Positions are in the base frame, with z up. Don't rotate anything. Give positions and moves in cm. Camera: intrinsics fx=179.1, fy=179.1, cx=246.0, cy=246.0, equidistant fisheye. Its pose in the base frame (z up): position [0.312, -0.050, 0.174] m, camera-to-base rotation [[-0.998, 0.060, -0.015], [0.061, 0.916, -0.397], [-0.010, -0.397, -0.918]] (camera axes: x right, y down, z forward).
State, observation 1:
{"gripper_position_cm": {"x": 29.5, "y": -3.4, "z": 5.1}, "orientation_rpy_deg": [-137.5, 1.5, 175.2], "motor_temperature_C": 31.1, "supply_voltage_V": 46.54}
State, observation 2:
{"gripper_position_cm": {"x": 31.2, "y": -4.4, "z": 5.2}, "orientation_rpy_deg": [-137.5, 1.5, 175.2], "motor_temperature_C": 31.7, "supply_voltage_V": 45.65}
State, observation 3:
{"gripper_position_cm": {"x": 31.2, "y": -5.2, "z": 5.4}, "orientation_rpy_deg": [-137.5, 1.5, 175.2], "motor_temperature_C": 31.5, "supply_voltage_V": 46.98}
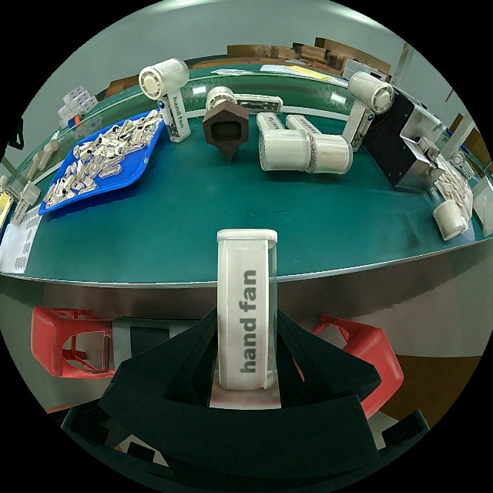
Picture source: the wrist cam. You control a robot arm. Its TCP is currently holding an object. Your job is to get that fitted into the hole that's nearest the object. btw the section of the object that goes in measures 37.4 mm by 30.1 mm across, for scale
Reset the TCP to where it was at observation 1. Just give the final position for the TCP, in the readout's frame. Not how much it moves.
{"x": 29.5, "y": -3.4, "z": 5.1}
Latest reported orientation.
[-137.5, 1.5, 175.2]
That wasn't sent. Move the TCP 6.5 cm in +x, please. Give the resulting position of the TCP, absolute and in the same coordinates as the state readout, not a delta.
{"x": 37.7, "y": -5.2, "z": 5.4}
